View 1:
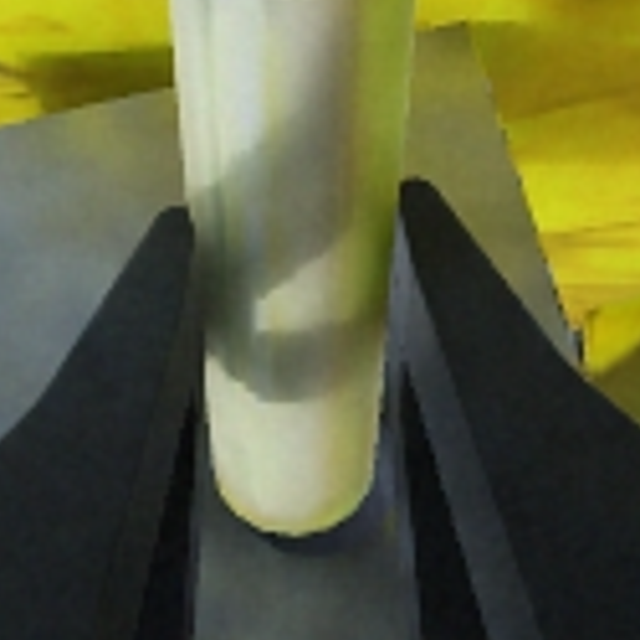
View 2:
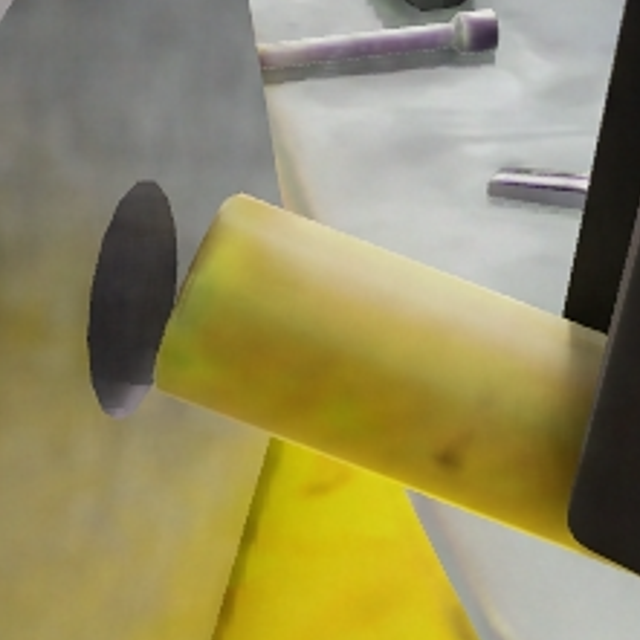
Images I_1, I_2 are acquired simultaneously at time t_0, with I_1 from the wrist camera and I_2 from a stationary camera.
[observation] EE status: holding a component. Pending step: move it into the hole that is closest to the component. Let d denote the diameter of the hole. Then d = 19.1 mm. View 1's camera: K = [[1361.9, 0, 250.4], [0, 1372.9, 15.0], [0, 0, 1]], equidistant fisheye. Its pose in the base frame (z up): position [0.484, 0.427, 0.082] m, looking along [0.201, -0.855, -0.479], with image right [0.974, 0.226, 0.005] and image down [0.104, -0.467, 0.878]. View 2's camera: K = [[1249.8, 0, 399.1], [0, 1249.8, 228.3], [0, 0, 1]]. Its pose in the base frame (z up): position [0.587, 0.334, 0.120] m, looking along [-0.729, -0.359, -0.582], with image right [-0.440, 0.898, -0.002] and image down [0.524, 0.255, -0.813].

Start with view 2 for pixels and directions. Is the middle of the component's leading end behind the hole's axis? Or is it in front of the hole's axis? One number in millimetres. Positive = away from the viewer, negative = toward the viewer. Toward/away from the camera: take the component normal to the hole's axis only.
1.7

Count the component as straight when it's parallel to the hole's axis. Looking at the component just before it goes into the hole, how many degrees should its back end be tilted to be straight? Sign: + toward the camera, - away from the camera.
+11°

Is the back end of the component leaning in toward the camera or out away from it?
away

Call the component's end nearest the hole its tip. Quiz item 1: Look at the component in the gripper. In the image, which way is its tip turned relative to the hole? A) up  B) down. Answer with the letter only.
A
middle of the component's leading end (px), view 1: (294, 465)
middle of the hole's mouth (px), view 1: (313, 472)
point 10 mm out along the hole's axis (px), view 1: (313, 456)
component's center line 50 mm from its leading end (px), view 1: (294, 169)
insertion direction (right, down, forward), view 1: [0.04, 0.48, 0.88]
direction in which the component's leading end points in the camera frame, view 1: [0.02, 0.73, 0.69]
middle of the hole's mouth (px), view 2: (136, 299)
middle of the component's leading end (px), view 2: (193, 289)
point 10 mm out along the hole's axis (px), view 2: (256, 313)
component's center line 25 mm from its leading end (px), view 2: (479, 399)
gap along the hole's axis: 4.0 mm
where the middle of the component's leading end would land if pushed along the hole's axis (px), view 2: (146, 283)
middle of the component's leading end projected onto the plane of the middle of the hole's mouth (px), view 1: (294, 471)

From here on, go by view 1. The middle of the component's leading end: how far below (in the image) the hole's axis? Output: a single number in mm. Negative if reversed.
-0.1
